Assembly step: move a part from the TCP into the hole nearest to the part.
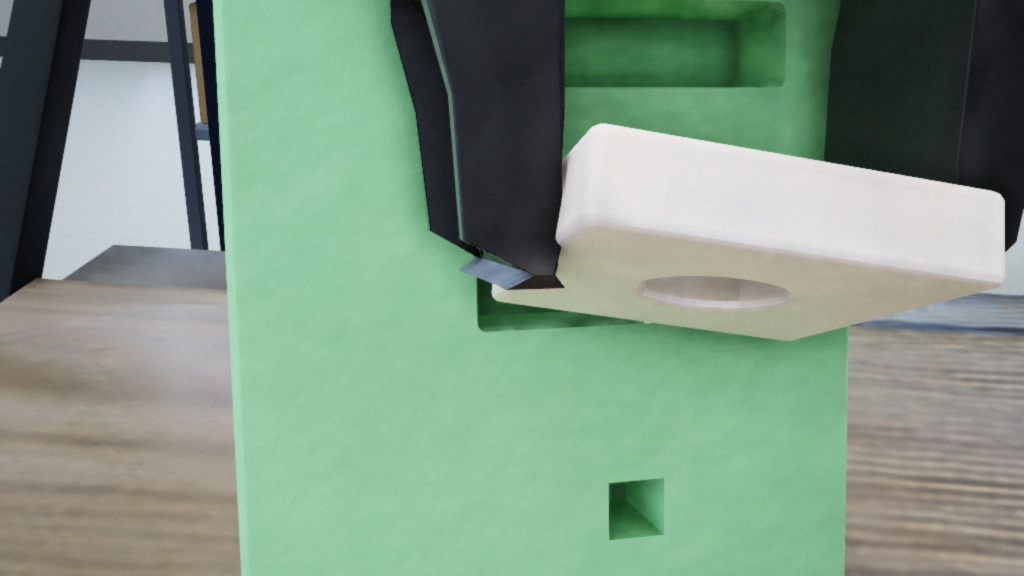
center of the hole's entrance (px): x=635, y=281
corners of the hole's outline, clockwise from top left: x=475, y=244, x=783, y=234, x=782, y=316, x=477, y=332
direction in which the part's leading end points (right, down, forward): [-0.22, 0.17, 0.96]
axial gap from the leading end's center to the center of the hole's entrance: 4 mm
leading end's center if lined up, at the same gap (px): x=646, y=285
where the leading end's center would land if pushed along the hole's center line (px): x=635, y=284
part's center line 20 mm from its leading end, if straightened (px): x=708, y=305

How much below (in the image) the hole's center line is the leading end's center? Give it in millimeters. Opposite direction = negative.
0

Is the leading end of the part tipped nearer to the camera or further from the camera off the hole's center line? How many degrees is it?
4.3° further

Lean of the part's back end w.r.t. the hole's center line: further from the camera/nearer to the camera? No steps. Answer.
nearer

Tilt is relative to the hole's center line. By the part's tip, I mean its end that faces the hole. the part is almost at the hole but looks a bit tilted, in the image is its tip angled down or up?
its tip is angled down.

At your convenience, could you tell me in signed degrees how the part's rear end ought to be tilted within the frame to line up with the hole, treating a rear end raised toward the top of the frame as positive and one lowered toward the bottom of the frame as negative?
-15.2°

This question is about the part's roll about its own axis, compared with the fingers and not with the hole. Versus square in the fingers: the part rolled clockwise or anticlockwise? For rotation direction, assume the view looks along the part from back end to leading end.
clockwise

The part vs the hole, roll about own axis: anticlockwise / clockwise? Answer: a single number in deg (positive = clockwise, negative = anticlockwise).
10.4

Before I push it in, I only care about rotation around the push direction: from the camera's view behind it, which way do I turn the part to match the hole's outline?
Counterclockwise
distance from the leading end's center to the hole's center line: 0 mm
